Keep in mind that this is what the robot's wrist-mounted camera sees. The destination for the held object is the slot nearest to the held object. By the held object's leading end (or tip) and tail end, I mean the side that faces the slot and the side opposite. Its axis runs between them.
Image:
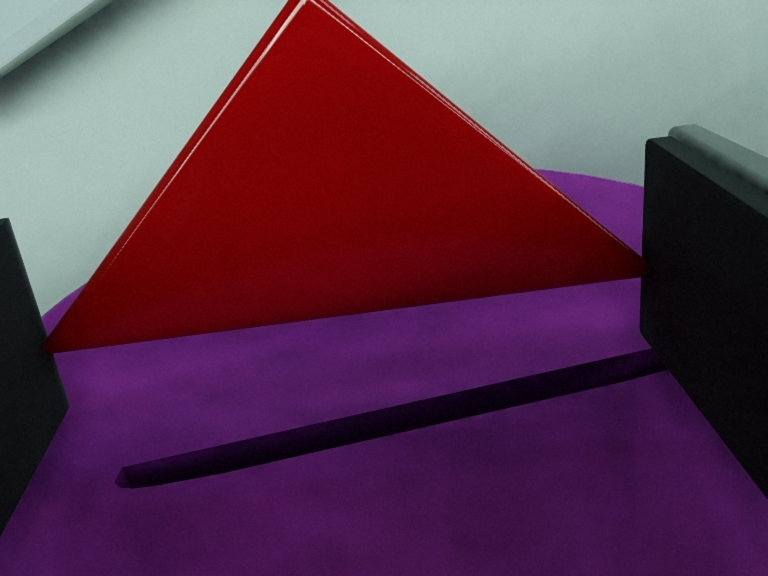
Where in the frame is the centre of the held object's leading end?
(350, 313)

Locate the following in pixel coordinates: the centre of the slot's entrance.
(423, 413)

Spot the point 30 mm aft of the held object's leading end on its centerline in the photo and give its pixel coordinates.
(318, 91)

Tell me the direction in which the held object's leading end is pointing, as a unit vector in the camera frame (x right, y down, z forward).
[0.10, 0.88, 0.47]

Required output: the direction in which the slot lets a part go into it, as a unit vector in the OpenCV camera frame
[0.10, 0.80, 0.59]

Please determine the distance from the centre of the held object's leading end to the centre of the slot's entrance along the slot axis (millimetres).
14 mm

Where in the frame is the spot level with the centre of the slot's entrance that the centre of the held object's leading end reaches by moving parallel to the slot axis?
(362, 389)

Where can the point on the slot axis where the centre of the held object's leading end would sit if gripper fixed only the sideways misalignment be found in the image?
(415, 335)

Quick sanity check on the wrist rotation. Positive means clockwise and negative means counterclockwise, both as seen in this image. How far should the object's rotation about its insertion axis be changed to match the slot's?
-7°

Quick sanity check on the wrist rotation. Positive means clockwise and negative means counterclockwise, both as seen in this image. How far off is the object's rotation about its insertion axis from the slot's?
7°

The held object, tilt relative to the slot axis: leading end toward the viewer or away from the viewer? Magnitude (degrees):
Toward, 9 deg

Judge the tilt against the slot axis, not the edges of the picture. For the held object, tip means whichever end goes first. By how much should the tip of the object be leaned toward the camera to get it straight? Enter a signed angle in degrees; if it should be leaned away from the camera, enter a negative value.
-9°

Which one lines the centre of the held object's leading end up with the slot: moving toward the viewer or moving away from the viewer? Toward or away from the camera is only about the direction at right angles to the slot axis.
Toward

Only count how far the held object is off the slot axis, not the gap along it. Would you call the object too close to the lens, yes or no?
No

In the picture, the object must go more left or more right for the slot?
More right

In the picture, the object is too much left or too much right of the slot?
Too much left
